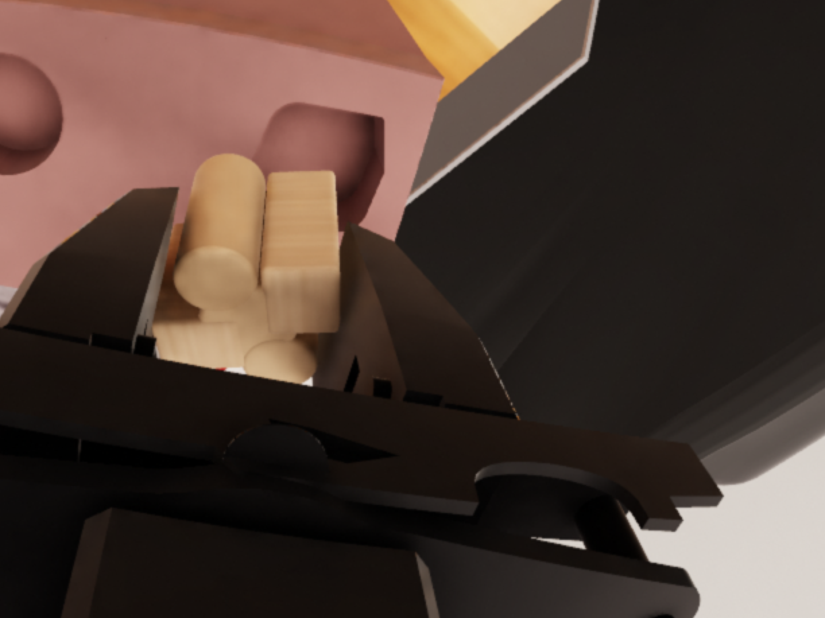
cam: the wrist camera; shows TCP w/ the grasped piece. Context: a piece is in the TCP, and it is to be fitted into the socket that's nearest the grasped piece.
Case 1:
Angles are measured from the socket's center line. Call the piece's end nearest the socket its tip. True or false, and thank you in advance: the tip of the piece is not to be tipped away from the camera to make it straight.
False

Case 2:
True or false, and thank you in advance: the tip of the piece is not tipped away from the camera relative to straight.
True

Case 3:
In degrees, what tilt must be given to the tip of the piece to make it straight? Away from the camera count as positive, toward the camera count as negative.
+10°

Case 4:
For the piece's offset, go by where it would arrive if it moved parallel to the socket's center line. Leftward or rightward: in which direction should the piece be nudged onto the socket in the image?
Rightward

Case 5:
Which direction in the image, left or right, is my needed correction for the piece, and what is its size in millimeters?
Right, 12.8 mm

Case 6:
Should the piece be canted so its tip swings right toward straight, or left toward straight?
Left

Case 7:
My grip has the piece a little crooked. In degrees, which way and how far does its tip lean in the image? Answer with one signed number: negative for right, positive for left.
-4°

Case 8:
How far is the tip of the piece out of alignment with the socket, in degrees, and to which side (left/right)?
4 degrees, right

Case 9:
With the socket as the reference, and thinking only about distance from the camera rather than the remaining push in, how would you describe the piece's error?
Closer to the camera than the target

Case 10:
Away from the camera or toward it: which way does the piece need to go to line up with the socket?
away
